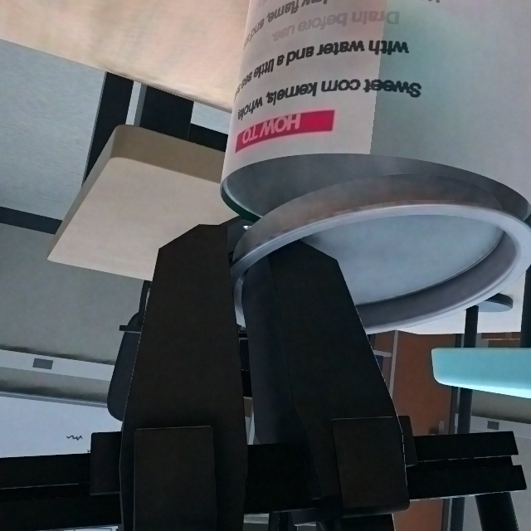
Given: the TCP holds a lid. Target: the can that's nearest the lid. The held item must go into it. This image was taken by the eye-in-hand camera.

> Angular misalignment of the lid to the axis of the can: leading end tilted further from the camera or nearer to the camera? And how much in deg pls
further, 12°
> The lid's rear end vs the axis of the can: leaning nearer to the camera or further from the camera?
nearer
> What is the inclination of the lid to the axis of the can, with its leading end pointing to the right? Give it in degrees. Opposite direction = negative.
-15
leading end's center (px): (363, 249)
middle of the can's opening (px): (370, 204)
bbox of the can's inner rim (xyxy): [228, 146, 525, 243]
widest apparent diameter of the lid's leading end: 275 px
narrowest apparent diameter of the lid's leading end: 118 px
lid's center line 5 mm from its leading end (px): (367, 270)
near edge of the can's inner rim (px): (376, 146)
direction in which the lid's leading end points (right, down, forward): [-0.09, -0.90, 0.42]
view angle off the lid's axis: 65°
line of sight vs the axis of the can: 72°
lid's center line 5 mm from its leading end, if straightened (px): (361, 271)
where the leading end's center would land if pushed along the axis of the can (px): (368, 204)
